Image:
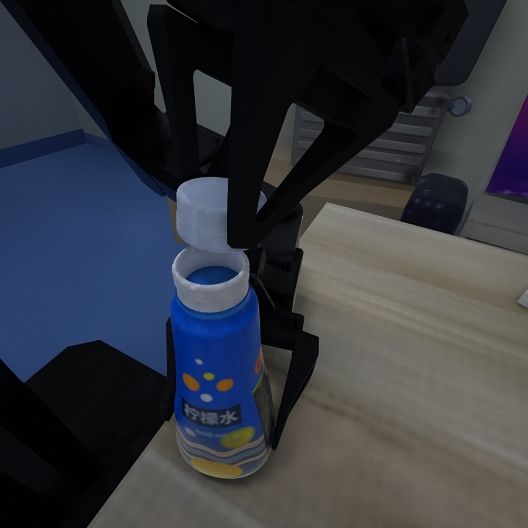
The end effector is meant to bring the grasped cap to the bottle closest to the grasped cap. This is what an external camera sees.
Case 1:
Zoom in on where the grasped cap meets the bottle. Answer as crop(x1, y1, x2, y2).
crop(130, 180, 280, 330)
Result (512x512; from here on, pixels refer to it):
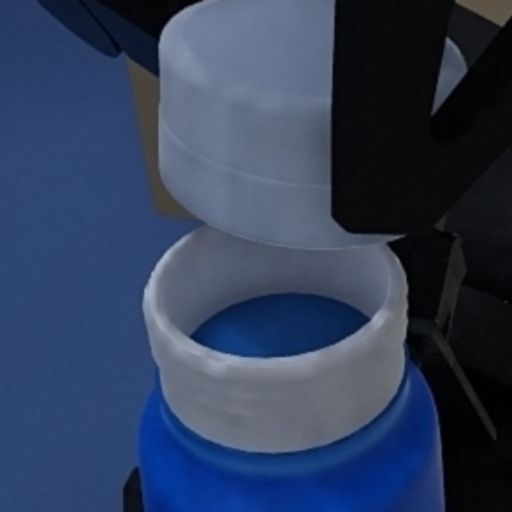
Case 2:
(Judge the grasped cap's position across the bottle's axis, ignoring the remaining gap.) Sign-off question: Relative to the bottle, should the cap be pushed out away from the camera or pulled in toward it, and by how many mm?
In toward the camera, 16.2 mm
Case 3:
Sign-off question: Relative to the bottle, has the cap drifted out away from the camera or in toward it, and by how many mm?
Out away from the camera, 16.2 mm
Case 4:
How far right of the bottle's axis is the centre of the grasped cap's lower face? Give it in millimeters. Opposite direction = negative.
5.5
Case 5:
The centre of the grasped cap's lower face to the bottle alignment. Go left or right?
left
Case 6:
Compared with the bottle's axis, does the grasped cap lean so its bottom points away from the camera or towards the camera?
towards
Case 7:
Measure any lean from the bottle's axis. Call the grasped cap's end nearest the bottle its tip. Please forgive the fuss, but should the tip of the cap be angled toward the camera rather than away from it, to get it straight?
No
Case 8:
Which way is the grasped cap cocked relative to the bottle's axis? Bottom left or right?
left
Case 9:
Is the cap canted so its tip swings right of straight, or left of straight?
Left
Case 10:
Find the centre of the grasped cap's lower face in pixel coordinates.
[308, 173]
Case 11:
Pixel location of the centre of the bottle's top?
[276, 279]
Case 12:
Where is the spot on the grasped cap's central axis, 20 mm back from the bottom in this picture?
[318, 41]
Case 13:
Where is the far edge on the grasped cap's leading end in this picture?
[300, 110]
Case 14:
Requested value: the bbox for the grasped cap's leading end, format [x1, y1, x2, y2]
[159, 110, 449, 252]
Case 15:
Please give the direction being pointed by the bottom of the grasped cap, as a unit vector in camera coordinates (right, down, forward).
[-0.15, 0.82, 0.56]
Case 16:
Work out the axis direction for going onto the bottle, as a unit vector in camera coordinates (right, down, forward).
[-0.04, 0.77, 0.64]
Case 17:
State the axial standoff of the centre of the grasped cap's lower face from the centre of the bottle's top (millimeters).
6.0 mm
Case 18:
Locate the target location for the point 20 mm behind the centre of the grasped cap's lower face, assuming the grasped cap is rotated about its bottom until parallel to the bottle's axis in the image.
[299, 45]
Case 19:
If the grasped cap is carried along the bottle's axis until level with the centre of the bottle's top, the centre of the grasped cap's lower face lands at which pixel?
[310, 207]
